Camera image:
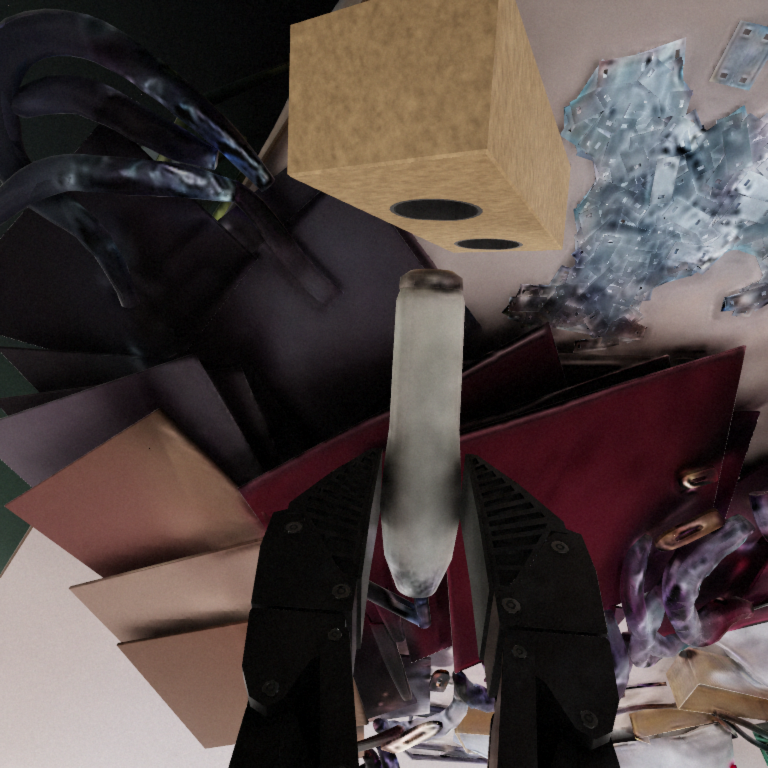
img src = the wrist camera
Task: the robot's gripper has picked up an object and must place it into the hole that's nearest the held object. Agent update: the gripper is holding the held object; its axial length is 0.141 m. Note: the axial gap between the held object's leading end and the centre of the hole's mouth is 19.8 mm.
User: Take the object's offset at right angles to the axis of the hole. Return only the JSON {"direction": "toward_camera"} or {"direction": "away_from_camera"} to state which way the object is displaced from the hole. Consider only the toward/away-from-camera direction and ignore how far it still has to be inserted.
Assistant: {"direction": "away_from_camera"}
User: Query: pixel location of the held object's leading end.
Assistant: (431, 271)
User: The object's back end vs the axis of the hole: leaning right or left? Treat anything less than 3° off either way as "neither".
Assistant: neither
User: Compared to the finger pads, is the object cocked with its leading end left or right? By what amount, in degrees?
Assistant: 0°
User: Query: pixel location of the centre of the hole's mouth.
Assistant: (435, 211)
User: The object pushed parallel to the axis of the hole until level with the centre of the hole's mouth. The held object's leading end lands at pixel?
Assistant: (435, 215)
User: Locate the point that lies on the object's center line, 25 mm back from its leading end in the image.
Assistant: (428, 340)
